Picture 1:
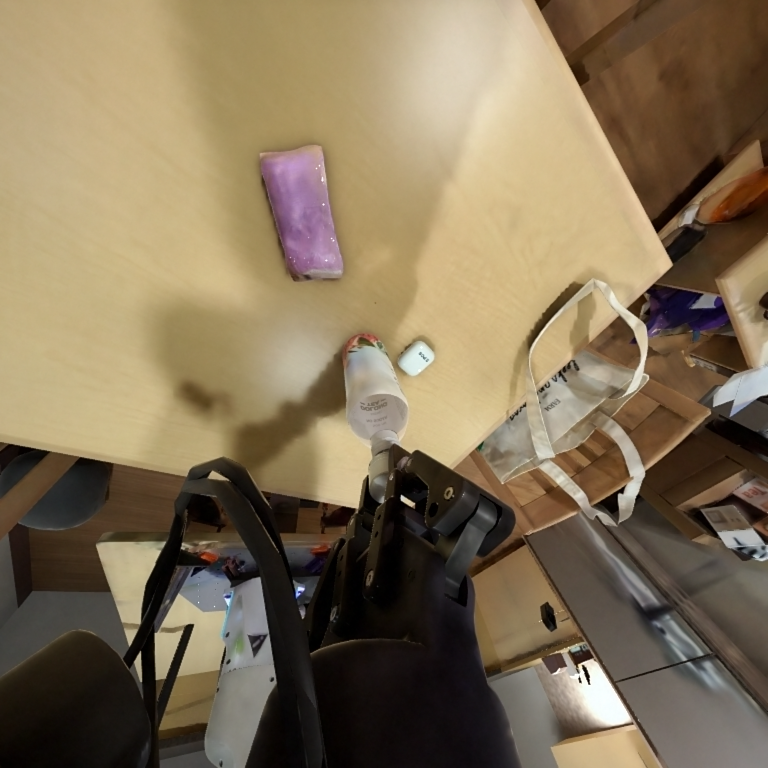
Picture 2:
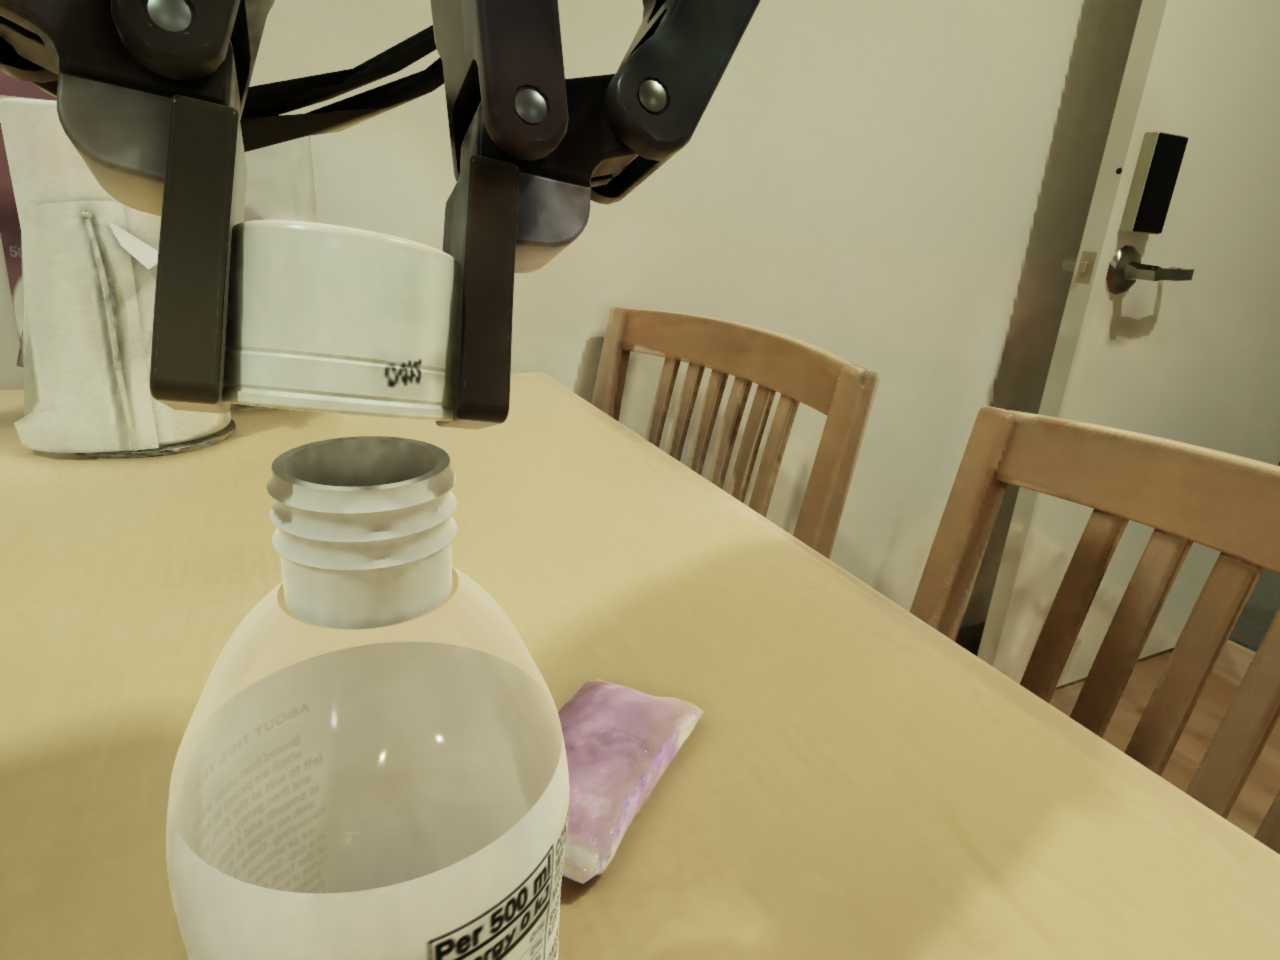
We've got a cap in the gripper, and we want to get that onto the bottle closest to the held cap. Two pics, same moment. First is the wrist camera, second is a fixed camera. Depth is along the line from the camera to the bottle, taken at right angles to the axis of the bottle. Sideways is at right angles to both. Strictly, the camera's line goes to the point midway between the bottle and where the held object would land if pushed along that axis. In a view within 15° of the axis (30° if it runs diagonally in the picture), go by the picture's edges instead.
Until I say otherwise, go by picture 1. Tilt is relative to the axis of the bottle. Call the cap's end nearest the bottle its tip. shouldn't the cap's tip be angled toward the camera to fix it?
yes
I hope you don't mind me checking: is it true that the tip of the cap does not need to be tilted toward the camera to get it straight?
No
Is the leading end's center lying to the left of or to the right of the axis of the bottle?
Left
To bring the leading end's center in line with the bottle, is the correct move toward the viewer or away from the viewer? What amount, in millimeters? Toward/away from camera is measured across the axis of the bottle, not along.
Toward, 1.7 mm
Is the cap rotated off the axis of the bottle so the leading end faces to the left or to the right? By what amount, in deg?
Right, 4°
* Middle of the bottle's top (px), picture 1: [388, 458]
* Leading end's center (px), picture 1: [387, 467]
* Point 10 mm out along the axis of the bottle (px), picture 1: [390, 468]
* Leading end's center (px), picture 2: [341, 410]
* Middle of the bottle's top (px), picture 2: [363, 460]
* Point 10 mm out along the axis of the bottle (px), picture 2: [360, 395]
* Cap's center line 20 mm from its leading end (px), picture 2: [349, 270]
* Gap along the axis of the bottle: 7.7 mm
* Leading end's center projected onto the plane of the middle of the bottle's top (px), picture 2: [344, 461]
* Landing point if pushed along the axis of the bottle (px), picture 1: [386, 460]
